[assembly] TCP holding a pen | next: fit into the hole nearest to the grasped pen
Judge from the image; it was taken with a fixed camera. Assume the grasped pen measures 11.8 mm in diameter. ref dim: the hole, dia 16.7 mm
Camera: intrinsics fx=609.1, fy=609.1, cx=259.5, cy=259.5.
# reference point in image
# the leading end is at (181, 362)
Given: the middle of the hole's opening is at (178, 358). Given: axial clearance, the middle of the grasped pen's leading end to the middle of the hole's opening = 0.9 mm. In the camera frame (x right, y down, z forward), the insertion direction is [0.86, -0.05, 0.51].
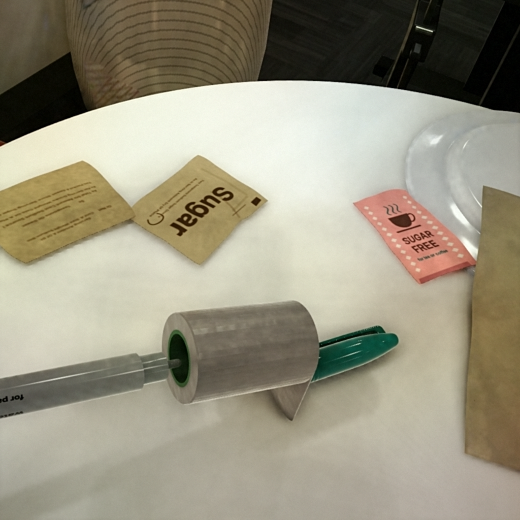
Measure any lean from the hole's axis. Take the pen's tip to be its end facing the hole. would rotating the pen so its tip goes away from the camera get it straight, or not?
no
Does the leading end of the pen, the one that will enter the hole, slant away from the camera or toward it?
away
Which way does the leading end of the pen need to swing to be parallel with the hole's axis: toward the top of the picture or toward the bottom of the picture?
Down
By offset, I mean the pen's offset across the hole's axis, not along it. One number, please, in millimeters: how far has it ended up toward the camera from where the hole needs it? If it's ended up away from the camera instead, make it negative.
+3.9 mm
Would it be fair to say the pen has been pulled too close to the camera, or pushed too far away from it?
pulled
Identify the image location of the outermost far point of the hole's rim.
(169, 359)
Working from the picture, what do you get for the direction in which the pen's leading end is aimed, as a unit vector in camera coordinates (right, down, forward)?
[0.84, -0.09, 0.54]
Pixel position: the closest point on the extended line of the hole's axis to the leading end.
(176, 358)
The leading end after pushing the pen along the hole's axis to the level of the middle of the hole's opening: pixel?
(183, 361)
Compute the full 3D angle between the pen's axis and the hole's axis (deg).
3°
